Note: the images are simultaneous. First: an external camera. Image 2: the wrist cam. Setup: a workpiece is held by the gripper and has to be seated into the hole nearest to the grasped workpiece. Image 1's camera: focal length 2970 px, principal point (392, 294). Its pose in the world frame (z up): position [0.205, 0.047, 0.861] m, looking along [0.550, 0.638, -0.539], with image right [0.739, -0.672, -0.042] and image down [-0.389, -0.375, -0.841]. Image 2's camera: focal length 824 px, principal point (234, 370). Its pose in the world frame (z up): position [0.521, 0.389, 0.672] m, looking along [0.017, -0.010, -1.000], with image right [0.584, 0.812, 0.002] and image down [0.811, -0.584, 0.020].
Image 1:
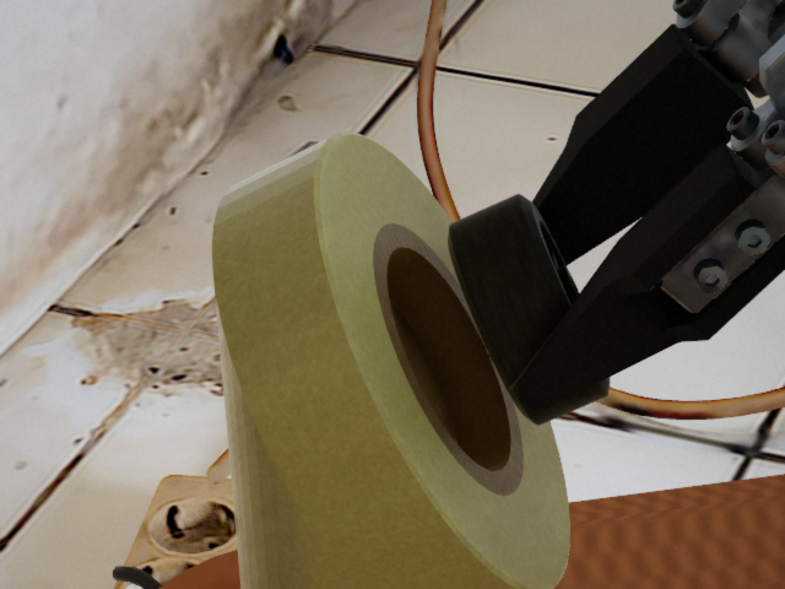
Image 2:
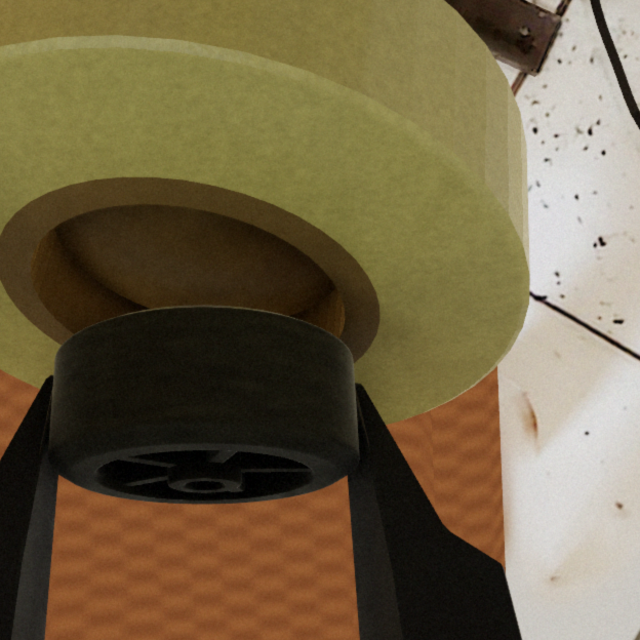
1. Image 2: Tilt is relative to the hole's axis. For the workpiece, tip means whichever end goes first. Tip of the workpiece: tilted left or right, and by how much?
Left by 10°
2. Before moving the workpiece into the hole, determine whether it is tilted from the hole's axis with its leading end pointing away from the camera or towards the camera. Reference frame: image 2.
towards
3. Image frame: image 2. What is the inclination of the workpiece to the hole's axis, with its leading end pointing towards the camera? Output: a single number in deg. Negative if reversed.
+6
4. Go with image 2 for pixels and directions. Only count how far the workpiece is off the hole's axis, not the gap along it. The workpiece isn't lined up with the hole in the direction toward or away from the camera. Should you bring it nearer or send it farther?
Farther
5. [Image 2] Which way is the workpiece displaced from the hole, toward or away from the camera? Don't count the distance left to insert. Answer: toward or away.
toward
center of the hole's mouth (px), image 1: (450, 358)
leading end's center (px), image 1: (482, 330)
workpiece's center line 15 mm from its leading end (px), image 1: (556, 297)
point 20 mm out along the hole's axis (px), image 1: (544, 314)
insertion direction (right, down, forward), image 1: [-0.86, 0.41, 0.32]
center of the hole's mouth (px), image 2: (187, 306)
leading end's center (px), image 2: (205, 352)
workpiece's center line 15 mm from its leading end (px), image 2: (204, 456)
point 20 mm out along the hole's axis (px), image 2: (161, 432)
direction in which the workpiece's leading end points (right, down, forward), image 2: [-0.01, -0.94, 0.35]
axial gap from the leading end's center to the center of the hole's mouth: 0.0071 m
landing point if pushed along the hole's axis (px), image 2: (212, 309)
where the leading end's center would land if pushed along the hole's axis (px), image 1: (449, 345)
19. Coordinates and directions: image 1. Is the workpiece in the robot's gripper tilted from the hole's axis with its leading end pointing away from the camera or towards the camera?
towards
